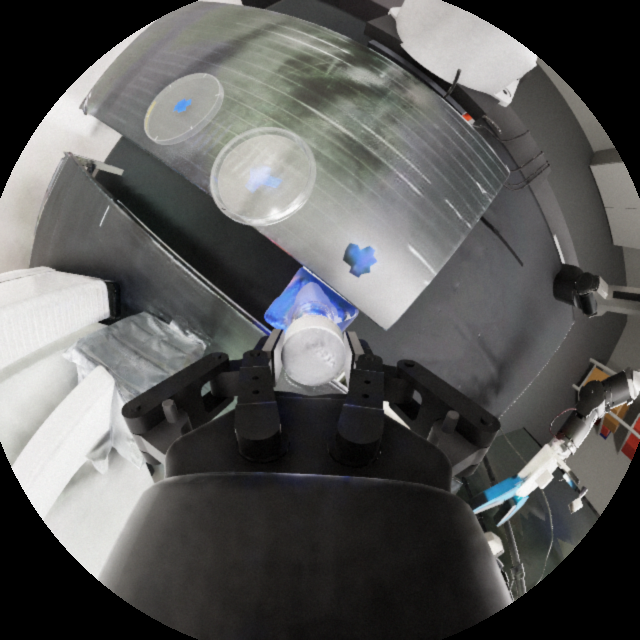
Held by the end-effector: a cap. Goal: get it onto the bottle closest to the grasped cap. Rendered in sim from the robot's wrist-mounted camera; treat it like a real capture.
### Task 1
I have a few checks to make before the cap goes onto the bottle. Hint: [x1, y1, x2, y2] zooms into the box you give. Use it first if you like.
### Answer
[250, 270, 370, 390]
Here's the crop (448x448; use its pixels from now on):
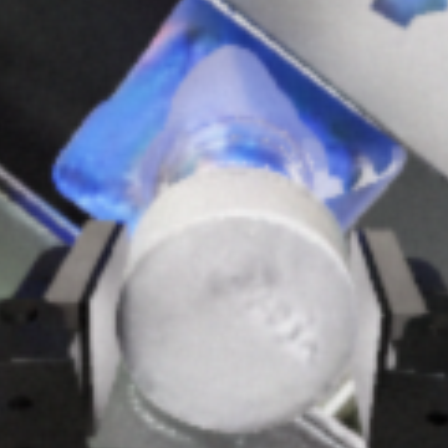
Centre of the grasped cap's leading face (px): (238, 273)
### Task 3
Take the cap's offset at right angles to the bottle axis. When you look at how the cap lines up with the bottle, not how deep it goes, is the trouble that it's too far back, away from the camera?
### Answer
No
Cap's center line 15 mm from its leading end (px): (237, 308)
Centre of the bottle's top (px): (239, 232)
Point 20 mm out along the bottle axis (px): (239, 267)
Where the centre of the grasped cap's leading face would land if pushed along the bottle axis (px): (238, 218)
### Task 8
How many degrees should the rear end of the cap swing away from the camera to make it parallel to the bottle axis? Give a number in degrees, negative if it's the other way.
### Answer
-1
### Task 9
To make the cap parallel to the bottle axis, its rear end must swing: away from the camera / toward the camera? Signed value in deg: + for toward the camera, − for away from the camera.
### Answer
1
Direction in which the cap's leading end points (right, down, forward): [-0.02, -0.30, 0.95]
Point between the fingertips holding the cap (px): (237, 289)
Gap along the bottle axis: 31.0 mm
